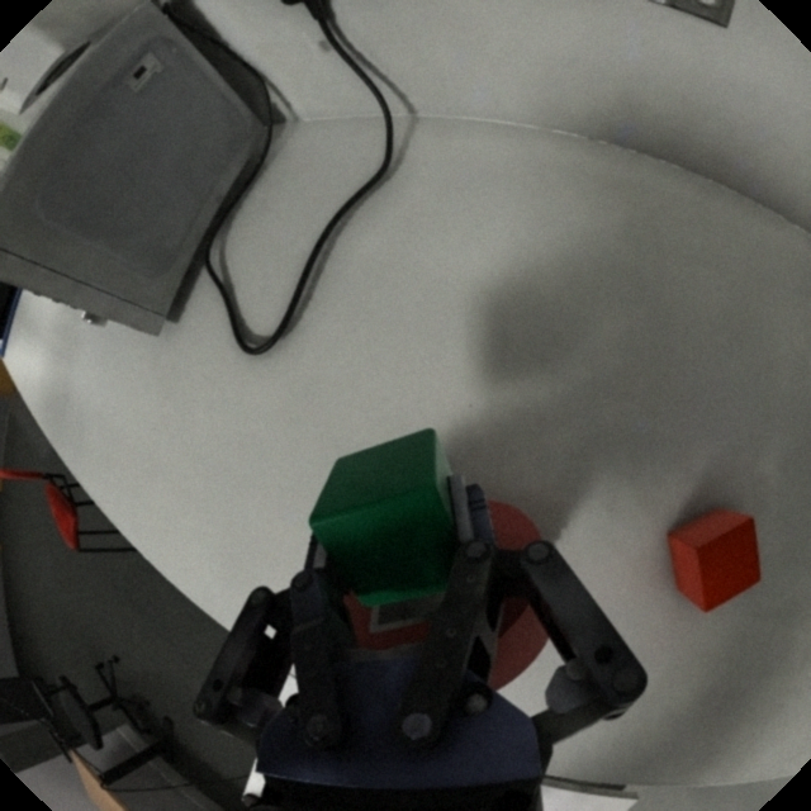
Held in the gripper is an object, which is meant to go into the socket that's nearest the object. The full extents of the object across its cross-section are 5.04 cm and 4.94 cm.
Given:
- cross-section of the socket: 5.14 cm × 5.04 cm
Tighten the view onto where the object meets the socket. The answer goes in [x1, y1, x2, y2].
[310, 450, 550, 690]
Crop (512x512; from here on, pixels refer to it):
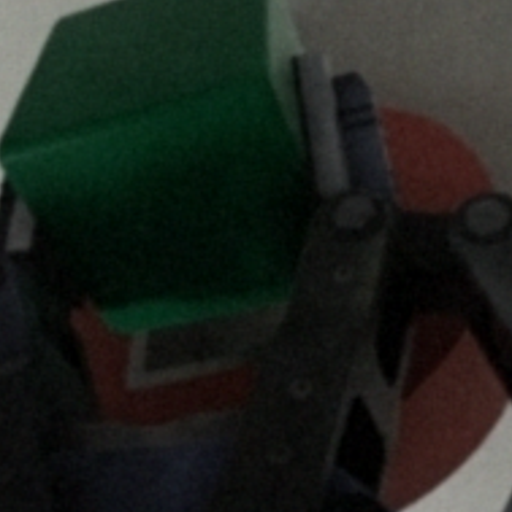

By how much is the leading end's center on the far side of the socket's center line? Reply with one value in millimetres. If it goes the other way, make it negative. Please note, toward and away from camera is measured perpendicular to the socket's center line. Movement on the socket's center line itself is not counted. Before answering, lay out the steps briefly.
Leading end at (234, 231), socket at (252, 262)
Gap along the axis ≈ 13.8 mm
Pushed straight in, it lands at (260, 270)
Its miss has a component of 10.9 px nearer to the camera
Scale that way ≈ 2.85 px/mm
Offset = 10.9 / 2.85 = 3.8 mm
=> -3.8

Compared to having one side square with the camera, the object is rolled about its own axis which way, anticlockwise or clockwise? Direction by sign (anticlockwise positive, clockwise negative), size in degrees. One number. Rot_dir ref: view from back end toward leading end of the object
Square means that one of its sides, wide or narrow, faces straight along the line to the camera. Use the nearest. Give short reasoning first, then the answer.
Across its leading end, its midline runs from (130, 254) to (344, 201)
Square to the camera, that would run from (131, 279) to (335, 179)
So it's rolled about 20° clockwise
=> -20

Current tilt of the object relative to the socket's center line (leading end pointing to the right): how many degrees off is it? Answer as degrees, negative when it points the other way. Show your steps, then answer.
Leading end at (234, 231)
50 mm back along its center line: (139, 43)
If it were straight, that would be at (120, 51)
The difference has a component of 19.7 px to the right
At about 5.37 px/mm, that's 19.7 / 5.37 = 3.7 mm
Its back end leans asin(3.7 / 50) = 4° that way, so its leading end points to the left
=> -4

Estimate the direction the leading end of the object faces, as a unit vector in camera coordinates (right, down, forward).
[0.37, 0.88, 0.29]

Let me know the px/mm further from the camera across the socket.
2.8

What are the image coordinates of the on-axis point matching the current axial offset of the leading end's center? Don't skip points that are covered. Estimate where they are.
(226, 223)

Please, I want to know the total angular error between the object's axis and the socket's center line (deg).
4°
